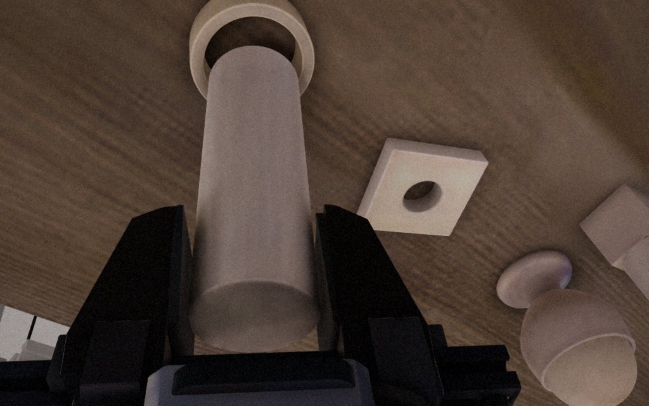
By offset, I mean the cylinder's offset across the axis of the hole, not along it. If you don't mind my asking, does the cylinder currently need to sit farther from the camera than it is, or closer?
closer
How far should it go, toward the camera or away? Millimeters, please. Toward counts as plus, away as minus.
+4.6 mm
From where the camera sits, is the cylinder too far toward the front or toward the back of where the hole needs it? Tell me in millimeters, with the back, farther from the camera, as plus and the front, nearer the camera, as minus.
+4.6 mm
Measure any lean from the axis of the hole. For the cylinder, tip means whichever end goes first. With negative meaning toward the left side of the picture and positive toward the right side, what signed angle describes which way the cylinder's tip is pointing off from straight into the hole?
+6°
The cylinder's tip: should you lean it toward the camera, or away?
away
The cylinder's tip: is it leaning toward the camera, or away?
toward
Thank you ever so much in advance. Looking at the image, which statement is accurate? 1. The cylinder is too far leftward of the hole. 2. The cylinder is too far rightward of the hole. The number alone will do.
1
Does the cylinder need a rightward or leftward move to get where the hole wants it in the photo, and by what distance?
Rightward, 1.3 mm
